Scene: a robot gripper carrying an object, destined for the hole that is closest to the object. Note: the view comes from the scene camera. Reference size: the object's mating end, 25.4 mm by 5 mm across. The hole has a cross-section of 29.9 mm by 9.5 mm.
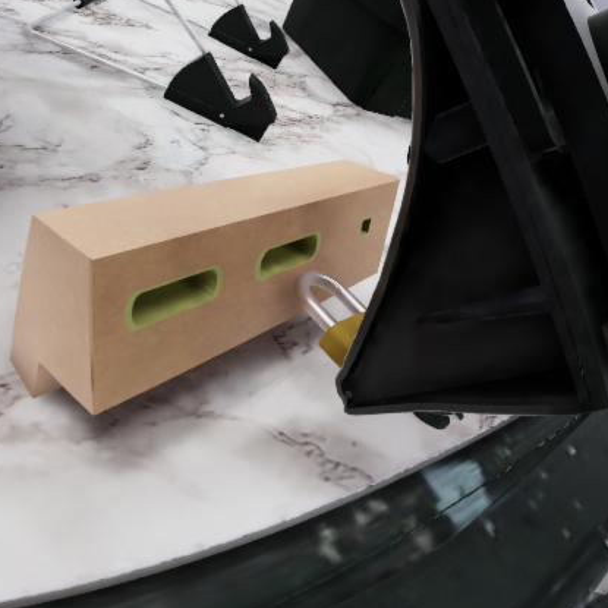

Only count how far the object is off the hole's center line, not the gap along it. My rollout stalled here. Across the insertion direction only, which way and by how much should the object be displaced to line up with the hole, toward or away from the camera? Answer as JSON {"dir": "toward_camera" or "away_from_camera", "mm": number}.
{"dir": "toward_camera", "mm": 12.2}
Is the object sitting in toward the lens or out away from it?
out
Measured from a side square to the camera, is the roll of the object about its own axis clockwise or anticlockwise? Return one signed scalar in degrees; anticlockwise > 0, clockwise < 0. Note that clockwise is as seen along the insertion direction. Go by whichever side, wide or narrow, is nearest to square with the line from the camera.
+30
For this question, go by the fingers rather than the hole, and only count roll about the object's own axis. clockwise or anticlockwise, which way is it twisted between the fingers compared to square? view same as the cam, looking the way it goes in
clockwise
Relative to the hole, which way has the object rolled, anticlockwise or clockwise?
clockwise
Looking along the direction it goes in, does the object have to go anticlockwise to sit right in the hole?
Yes
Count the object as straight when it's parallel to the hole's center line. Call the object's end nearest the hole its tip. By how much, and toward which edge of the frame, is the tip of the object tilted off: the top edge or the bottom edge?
19° toward the top edge
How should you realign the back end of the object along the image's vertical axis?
Tilt it up
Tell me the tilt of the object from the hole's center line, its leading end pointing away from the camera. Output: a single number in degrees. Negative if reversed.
-8
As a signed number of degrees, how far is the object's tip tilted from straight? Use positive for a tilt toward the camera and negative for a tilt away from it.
+8°
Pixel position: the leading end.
(302, 273)
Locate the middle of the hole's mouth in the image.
(290, 255)
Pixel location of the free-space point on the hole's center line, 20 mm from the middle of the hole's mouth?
(341, 279)
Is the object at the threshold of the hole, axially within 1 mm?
yes
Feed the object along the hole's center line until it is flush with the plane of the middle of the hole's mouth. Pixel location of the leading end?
(302, 272)
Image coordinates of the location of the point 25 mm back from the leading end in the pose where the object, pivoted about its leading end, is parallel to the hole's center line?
(364, 302)
